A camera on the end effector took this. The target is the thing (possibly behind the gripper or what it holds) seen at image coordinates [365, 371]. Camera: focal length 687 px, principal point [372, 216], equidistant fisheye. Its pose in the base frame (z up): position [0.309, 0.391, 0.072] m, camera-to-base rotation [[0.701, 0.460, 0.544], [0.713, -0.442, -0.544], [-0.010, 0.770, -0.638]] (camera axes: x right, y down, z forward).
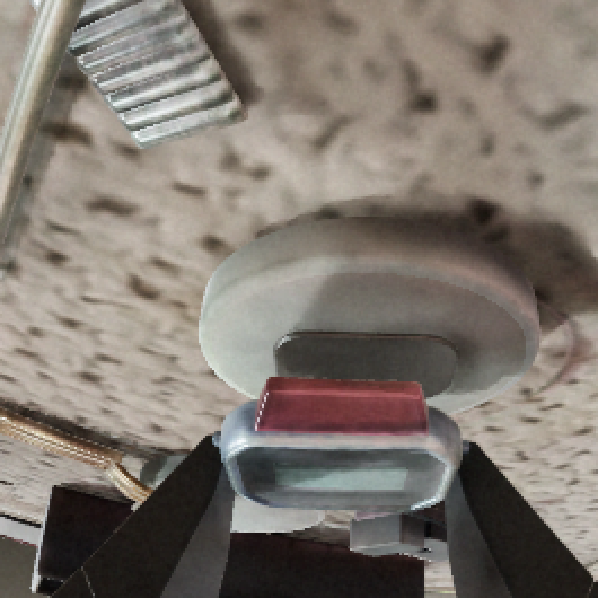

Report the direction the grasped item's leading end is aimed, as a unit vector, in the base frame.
[0.05, -0.06, -1.00]
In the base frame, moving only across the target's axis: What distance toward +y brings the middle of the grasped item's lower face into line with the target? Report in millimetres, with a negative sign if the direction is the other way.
1.9
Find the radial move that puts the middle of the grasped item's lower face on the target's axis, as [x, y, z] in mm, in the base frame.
[3.1, 1.9, 0.0]
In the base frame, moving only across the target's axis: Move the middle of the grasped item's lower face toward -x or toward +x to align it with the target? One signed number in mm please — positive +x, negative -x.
3.1
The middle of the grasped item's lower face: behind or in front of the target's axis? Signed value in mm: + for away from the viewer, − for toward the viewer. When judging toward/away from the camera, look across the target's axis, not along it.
-0.7
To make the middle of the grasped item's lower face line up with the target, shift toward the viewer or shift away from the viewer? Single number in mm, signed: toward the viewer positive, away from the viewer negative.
-0.7
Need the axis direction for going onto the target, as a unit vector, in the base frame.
[0.00, 0.00, -1.00]
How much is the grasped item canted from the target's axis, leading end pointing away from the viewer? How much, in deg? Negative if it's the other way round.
4.3
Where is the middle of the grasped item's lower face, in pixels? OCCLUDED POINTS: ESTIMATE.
[341, 438]
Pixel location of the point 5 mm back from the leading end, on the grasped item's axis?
[340, 467]
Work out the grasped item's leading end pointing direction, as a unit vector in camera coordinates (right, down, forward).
[0.00, -0.72, 0.69]
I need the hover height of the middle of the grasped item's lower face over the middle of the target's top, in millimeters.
12.3
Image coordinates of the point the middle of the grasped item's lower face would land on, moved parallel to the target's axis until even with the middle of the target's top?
[343, 369]
